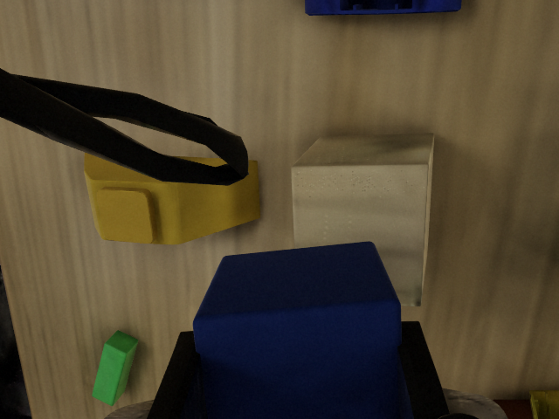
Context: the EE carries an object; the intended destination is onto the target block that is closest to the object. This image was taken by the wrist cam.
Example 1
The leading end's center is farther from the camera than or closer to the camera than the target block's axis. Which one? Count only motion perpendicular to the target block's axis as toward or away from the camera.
farther

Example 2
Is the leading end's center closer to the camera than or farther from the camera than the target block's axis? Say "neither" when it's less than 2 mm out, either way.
farther

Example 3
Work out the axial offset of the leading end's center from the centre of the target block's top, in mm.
46.4 mm

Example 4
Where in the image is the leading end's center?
(302, 319)

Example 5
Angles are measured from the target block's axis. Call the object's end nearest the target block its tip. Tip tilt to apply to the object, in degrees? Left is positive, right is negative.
-9°

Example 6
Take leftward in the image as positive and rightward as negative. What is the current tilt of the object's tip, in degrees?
9°

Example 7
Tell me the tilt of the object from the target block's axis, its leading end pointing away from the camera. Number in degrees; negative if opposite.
+12

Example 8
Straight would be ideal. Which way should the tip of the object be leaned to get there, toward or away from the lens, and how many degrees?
Toward the lens, 12°

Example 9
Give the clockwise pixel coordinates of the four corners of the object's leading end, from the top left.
(221, 247), (374, 239), (379, 387), (236, 391)

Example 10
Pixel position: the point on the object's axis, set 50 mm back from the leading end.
(298, 404)

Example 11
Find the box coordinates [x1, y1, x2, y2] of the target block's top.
[289, 160, 429, 314]

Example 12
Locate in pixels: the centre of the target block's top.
(356, 238)

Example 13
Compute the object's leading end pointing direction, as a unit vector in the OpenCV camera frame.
[0.06, -0.24, 0.97]

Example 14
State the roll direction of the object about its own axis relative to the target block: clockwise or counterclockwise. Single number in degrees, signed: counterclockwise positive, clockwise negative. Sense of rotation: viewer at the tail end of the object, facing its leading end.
+3

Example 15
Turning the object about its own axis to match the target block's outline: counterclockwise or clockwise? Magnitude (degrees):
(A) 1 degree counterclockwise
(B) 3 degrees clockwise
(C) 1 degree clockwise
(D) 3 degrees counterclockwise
B

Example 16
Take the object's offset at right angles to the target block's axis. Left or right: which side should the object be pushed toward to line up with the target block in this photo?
right

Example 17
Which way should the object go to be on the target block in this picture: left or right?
right
